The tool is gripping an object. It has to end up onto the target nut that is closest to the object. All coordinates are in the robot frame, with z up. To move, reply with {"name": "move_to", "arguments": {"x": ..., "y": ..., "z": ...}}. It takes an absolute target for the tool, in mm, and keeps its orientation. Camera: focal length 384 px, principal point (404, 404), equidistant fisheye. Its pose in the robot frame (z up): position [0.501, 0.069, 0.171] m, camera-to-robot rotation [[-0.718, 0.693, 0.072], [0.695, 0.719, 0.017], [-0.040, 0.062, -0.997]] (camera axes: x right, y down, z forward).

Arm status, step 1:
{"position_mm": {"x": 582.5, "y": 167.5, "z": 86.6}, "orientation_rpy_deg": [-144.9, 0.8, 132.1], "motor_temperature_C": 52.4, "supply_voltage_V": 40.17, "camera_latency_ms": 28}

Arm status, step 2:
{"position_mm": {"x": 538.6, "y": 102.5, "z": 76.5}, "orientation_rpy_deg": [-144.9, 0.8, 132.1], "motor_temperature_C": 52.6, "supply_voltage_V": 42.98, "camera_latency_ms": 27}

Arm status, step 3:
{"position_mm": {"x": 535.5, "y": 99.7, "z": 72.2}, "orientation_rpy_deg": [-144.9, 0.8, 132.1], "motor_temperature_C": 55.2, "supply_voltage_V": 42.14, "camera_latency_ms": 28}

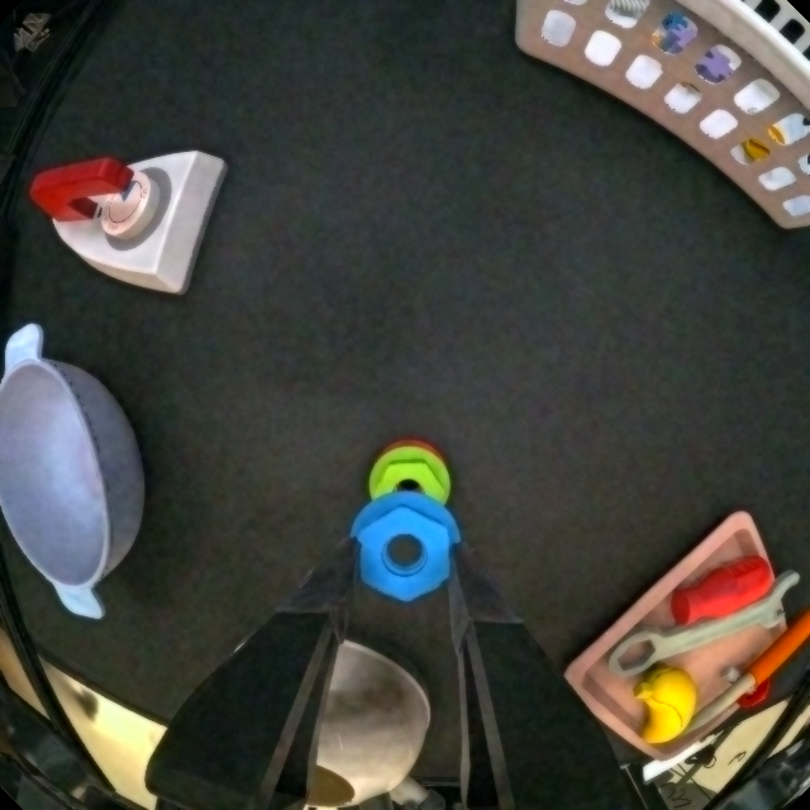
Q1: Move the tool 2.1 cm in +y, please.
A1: {"name": "move_to", "arguments": {"x": 535.5, "y": 120.7, "z": 72.2}}
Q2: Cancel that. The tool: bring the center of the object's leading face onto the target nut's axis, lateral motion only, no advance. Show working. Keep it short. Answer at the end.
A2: Now at {"x": 535.5, "y": 99.7, "z": 72.2}
Move by {"x": -4.3, "y": -4.2, "z": 0.0}
x: 535.5 - 4.3 = 531.2
y: 99.7 - 4.2 = 95.5
z: 72.2 + 0.0 = 72.2
Final answer: {"name": "move_to", "arguments": {"x": 531.2, "y": 95.5, "z": 72.2}}
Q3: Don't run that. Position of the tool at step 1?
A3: {"x": 582.5, "y": 167.5, "z": 86.6}
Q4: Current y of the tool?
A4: 99.7 mm
